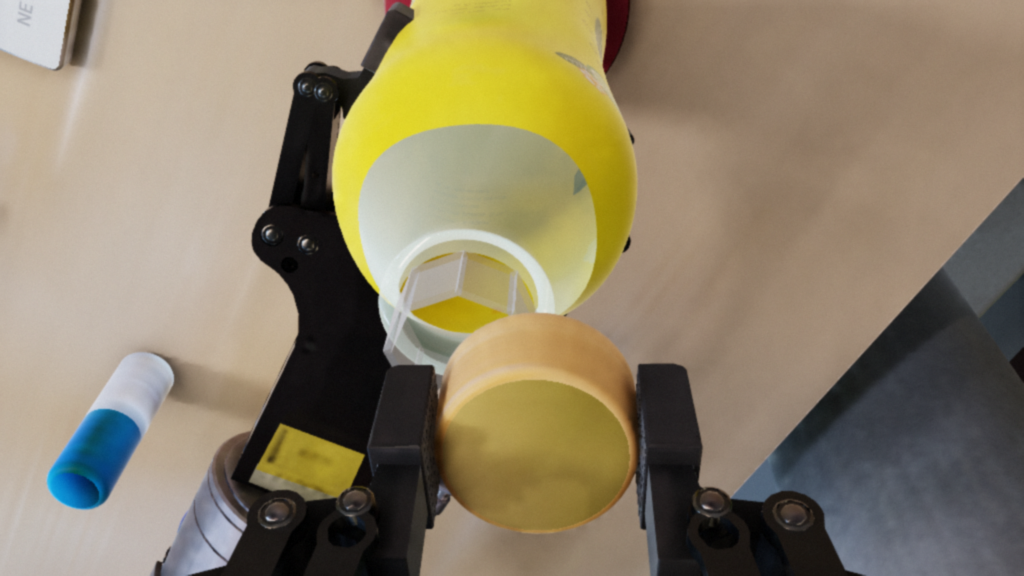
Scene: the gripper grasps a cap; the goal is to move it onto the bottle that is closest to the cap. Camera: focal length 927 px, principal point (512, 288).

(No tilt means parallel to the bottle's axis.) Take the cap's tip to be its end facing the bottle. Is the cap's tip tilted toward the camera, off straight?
No.
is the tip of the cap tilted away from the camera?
yes
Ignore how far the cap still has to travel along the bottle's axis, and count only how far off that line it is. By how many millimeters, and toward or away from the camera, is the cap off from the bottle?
1.0 mm away from the camera.
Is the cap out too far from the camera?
Yes
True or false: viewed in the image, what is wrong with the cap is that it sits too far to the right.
True
